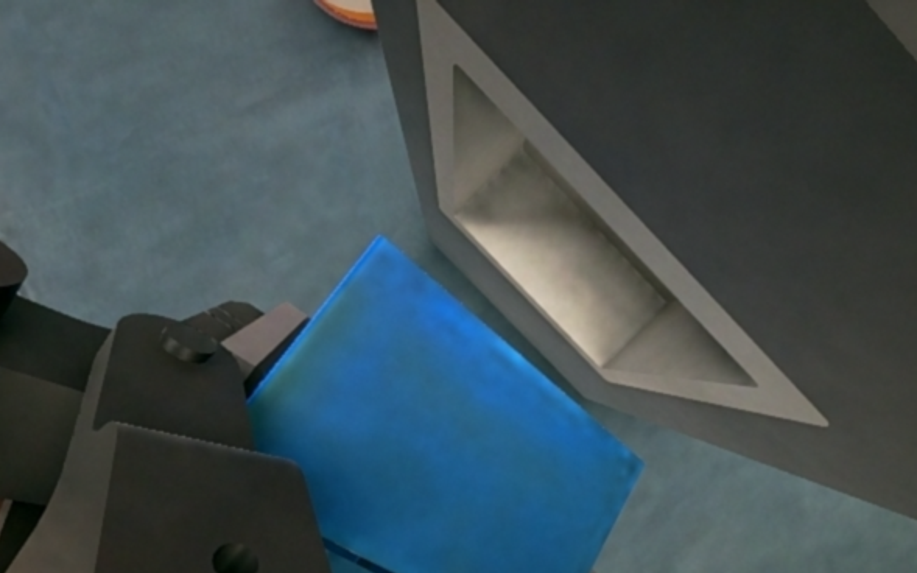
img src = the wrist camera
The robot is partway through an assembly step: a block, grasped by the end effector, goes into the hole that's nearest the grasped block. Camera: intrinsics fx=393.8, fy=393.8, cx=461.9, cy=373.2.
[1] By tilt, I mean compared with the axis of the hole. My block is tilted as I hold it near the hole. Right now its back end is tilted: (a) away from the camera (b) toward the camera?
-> b

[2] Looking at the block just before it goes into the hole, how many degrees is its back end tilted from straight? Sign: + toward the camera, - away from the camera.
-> +15°

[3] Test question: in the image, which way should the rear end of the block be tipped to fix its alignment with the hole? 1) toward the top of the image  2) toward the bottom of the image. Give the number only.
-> 1

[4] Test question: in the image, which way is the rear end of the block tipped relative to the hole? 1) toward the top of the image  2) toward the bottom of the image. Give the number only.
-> 2

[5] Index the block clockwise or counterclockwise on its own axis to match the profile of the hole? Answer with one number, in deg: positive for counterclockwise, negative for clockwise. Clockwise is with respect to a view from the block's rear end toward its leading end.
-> 16

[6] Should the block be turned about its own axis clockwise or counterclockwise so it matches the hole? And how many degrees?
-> 16° counterclockwise

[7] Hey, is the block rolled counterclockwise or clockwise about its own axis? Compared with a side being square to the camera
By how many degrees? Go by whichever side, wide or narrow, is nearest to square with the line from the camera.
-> 20° clockwise
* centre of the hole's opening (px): (555, 273)
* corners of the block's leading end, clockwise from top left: (380, 232), (648, 465), (492, 421), (333, 300)
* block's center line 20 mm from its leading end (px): (411, 439)
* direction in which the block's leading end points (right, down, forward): [0.54, -0.81, 0.22]
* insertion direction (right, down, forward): [0.71, -0.70, -0.03]
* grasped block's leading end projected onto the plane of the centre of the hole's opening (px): (555, 272)
